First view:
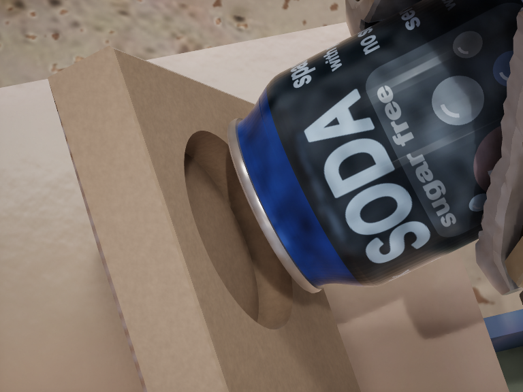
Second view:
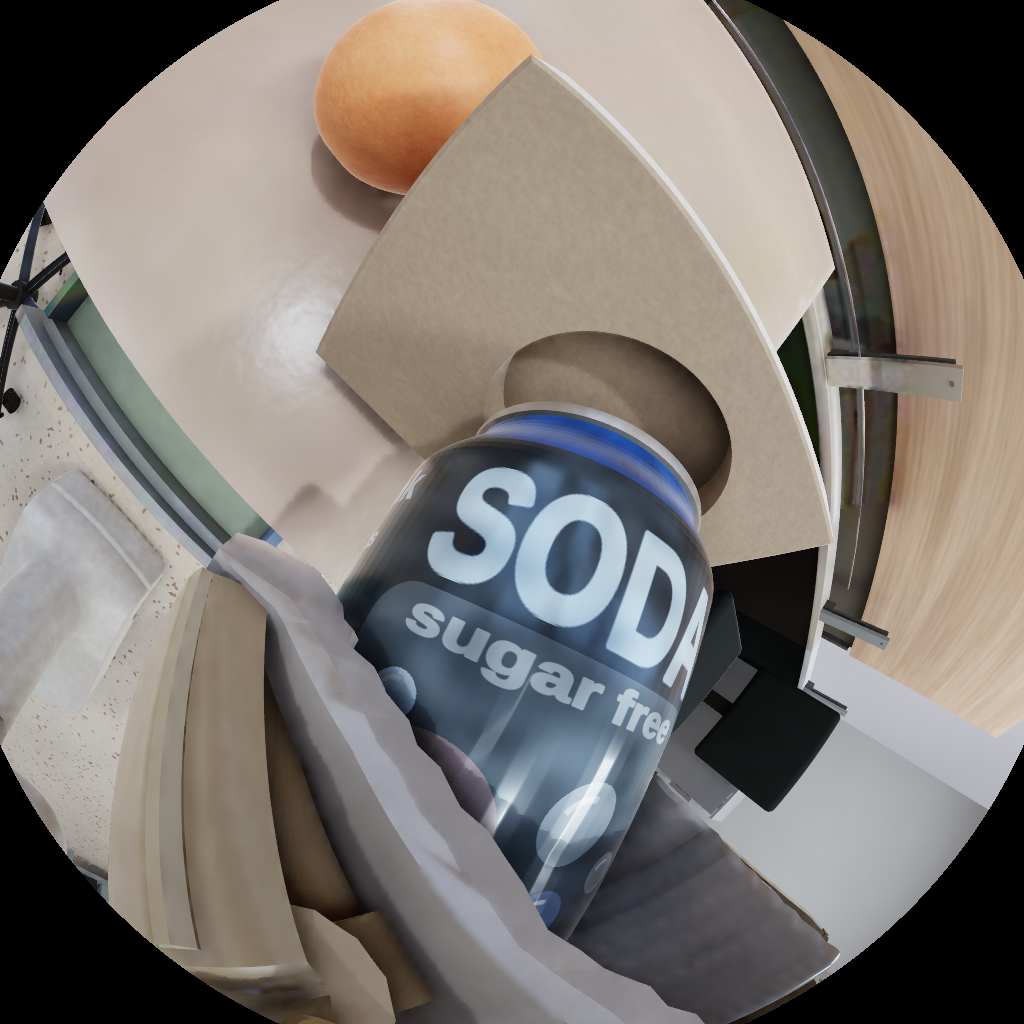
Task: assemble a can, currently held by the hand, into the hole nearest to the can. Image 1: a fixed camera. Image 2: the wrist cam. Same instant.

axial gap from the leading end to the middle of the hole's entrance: 9 mm
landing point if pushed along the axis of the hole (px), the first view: (244, 219)
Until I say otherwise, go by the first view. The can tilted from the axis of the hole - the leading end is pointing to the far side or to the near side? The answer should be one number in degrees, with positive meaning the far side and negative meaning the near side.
-7
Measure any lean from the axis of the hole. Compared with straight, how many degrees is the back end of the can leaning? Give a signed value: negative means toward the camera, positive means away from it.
+7°
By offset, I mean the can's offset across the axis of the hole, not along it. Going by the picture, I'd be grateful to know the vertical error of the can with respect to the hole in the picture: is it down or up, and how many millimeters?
Up, 2 mm
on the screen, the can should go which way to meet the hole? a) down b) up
a
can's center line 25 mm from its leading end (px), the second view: (539, 590)
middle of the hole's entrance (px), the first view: (241, 228)
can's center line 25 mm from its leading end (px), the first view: (350, 169)
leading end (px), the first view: (272, 207)
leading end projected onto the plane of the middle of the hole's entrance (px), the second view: (593, 467)
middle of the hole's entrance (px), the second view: (600, 452)
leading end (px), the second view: (582, 493)
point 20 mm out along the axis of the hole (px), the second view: (575, 515)
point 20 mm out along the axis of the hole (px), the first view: (304, 201)
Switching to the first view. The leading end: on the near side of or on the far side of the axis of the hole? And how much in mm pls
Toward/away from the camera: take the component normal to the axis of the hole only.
5 mm to the far side
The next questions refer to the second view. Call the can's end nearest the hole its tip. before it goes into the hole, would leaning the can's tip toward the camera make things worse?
yes
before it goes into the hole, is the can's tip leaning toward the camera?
yes
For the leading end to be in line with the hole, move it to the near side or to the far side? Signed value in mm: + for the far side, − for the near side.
-5
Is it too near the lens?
No
